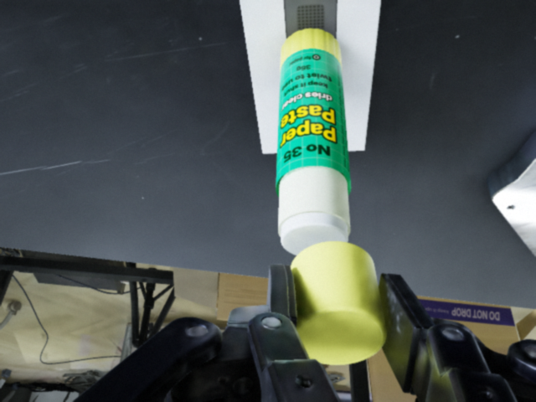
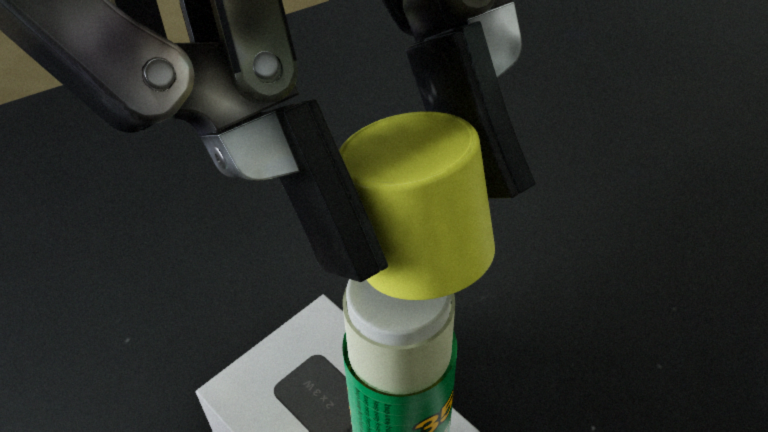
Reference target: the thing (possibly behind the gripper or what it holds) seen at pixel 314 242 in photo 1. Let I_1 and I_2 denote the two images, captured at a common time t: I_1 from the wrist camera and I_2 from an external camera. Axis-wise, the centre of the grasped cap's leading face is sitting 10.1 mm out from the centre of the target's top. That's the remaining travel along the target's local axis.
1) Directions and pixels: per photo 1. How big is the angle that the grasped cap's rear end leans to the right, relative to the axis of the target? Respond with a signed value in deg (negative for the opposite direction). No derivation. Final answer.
2
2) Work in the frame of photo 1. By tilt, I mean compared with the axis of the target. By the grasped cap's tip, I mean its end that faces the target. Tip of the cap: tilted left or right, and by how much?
Left by 2°
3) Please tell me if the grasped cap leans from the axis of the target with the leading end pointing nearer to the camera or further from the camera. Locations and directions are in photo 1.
further
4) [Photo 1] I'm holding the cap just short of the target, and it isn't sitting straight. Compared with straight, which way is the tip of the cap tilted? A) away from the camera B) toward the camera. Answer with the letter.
A
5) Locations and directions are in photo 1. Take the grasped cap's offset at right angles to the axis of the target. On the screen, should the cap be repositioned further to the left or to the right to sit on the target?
It should be repositioned further to the left.
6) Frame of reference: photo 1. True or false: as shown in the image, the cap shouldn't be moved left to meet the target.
False
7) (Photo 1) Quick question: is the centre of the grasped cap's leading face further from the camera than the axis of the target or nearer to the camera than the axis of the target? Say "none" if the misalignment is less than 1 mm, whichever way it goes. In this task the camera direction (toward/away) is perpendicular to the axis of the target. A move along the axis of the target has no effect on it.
further
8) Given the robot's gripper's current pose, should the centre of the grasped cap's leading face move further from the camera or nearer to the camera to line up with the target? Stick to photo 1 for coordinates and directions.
nearer
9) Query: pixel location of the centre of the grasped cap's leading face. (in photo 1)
[331, 271]
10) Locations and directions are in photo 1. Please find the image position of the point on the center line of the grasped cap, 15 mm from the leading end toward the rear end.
[335, 304]
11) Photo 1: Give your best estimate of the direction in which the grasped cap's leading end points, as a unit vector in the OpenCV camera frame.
[0.03, -0.62, 0.78]
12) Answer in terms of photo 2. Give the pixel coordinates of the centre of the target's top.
[398, 288]
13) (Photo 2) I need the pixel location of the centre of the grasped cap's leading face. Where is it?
[427, 254]
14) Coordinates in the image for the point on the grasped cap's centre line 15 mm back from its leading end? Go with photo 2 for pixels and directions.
[416, 201]
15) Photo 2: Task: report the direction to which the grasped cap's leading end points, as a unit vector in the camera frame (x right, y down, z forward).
[0.19, 0.80, 0.57]
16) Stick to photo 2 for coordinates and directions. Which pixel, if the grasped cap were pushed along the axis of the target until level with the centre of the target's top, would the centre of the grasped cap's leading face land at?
[427, 281]
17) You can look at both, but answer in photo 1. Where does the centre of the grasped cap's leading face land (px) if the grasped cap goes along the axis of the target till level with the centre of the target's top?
[330, 247]
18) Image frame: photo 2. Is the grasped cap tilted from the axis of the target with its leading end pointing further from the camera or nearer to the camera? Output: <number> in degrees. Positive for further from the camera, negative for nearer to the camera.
-12
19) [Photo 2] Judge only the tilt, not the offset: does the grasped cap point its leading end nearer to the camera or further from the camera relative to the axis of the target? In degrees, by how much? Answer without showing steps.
12° nearer
